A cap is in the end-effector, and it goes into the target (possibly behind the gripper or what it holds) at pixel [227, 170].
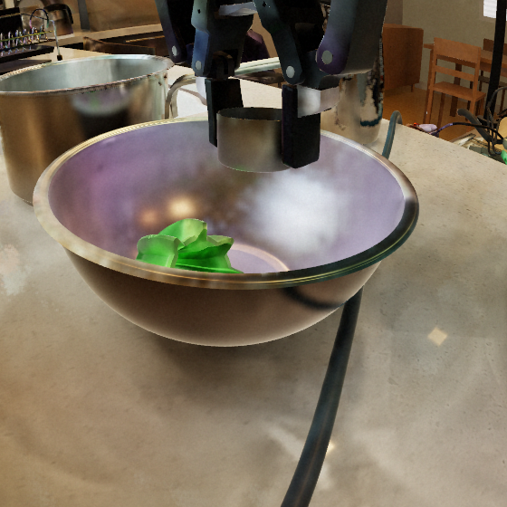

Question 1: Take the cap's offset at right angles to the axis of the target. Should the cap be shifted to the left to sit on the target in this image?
Yes
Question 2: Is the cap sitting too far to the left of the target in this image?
No
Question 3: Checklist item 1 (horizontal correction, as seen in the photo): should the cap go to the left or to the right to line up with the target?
Left
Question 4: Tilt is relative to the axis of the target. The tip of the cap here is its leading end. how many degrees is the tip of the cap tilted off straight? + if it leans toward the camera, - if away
+7°
